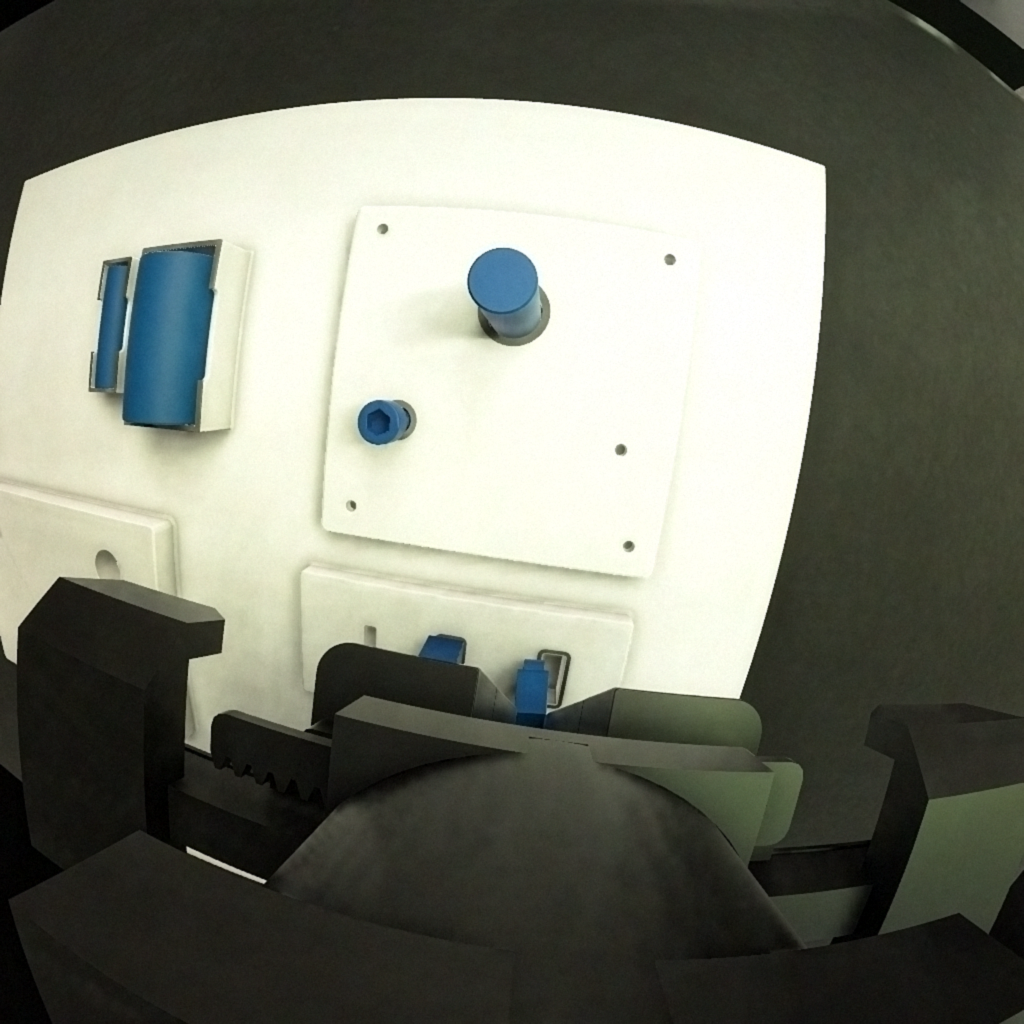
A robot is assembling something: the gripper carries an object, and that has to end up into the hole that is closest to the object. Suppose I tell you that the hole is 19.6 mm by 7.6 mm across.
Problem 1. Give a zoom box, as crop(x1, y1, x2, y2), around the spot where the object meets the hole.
crop(470, 610, 600, 740)
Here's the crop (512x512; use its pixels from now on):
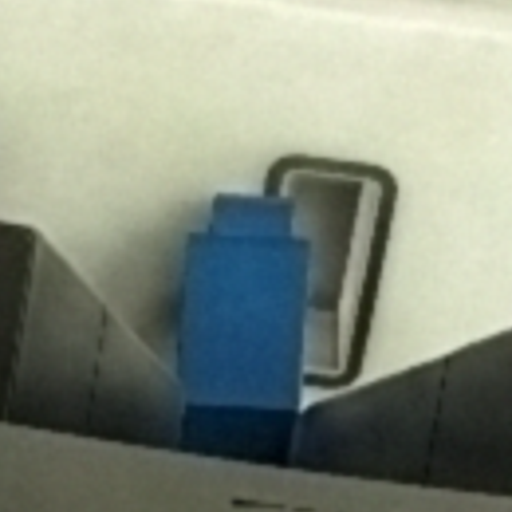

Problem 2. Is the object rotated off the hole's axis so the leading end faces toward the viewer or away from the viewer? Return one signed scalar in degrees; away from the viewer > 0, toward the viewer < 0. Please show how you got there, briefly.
If it were straight, the object would be seen about 30° from end-on
It's seen about 31° from end-on
Its back end leans 31 - 30 = 1° away from the viewer, so its leading end points toward the viewer
Final answer: -1

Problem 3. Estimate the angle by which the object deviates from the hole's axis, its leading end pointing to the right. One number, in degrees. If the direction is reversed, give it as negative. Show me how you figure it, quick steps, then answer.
Leading end at [250, 286]
20 mm back along its center line: [238, 415]
If it were straight, that would be at [242, 414]
The difference has a component of 4.1 px to the left
At about 12.94 px/mm, that's 4.1 / 12.94 = 0.3 mm
Its back end leans asin(0.3 / 20) = 1° that way, so its leading end points to the right
Final answer: 1

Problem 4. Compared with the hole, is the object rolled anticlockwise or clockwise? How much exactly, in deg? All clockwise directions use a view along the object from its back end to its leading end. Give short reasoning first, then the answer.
Across its leading end, its midline runs from [211, 284] to [290, 288]
Matched to the hole, that would run from [212, 281] to [289, 292]
So it's rolled about 6° anticlockwise
Final answer: anticlockwise, 6°

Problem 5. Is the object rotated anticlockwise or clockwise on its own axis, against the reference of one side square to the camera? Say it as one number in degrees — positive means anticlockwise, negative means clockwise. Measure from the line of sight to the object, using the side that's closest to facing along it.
3

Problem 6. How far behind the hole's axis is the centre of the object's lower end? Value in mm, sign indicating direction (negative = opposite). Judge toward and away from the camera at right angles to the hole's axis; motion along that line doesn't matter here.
-0.4

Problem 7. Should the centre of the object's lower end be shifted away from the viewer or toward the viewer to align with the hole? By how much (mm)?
away, 0.4 mm

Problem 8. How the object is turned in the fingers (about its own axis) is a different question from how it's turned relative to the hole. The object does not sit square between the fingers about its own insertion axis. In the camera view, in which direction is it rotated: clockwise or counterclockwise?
Counterclockwise
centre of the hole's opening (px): [314, 275]
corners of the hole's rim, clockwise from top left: [289, 173], [376, 184], [339, 373], [255, 362]
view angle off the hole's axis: 30°
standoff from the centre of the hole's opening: 2.9 mm
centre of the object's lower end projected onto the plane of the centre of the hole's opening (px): [252, 270]
